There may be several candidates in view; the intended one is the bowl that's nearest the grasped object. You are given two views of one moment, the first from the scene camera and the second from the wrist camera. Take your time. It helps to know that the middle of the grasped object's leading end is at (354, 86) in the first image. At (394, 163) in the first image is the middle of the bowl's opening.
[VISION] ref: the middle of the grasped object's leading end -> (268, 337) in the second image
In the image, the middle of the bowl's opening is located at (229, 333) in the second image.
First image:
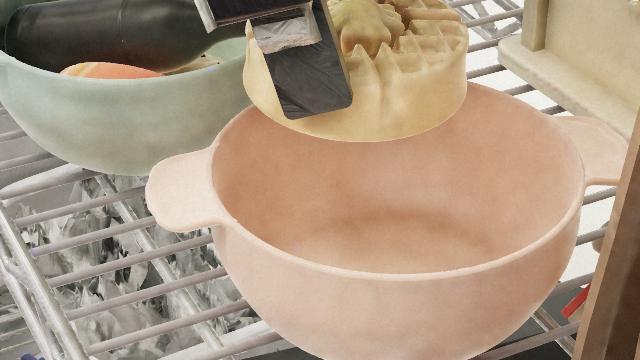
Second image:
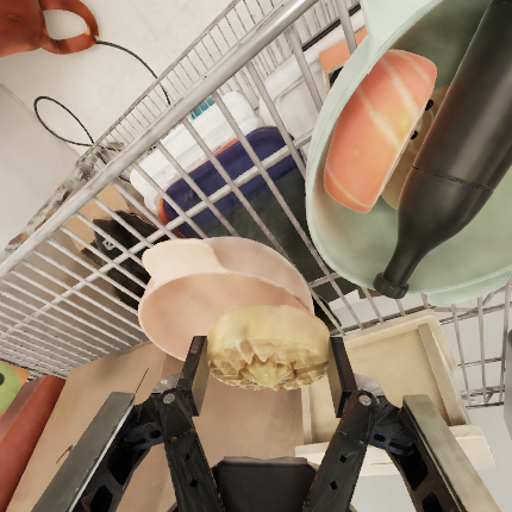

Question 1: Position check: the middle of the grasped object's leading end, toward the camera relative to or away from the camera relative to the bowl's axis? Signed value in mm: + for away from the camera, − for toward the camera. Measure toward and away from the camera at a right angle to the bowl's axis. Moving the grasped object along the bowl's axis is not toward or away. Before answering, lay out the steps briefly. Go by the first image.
The first image: leading end at (354, 86), bowl at (394, 163)
The second image: leading end at (268, 337), bowl at (229, 333)
Let g be the gap along the axis, d the offset away from the first image's camera, and s the offset to the right in the first image
s ≈ -13.2 mm
In the first image it looks 24.8 mm out along the axis: 0.84 g + 0.54 d + 0.01 s = 24.8
In the second image it looks 24.2 mm across the axis (right is positive): 0.97 d + 0.24 s = 24.2
Solving: g = 11.5 mm, d = 28.2 mm
Answer: 28.2
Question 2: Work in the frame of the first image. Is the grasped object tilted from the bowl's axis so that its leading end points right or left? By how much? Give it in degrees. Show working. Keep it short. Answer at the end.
Leading end at (354, 86)
20 mm back along its center line: (357, 31)
If it were straight, that would be at (355, 31)
The difference has a component of 2.2 px right
At about 3.14 px/mm, that's 2.2 / 3.14 = 0.7 mm
Its back end leans asin(0.7 / 20) = 2° that way, so its leading end points left
Answer: 2° left
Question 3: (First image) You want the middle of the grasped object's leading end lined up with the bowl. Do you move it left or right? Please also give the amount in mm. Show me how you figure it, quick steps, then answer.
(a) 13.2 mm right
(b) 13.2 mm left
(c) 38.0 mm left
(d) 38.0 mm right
Leading end at (354, 86), bowl at (394, 163)
Gap along the axis ≈ 11.5 mm
Pushed straight in, it lands at (354, 116)
Its miss has a component of 41.0 px left
Scale that way ≈ 3.11 px/mm
Offset = 41.0 / 3.11 = 13.2 mm
Answer: a
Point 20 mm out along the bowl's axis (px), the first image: (396, 108)
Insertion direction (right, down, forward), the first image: [0.00, 0.84, 0.55]
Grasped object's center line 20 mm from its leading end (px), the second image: (267, 367)
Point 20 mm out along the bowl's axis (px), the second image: (225, 359)
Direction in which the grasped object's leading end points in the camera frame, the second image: [0.03, -0.83, 0.56]
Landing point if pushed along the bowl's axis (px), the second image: (268, 322)
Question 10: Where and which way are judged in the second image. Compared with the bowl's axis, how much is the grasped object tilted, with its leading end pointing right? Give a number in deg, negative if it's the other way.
0
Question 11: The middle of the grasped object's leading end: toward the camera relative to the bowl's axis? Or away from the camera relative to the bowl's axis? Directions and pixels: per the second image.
Toward
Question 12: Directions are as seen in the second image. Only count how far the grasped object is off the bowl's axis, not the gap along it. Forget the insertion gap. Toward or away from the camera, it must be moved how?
Away from the camera
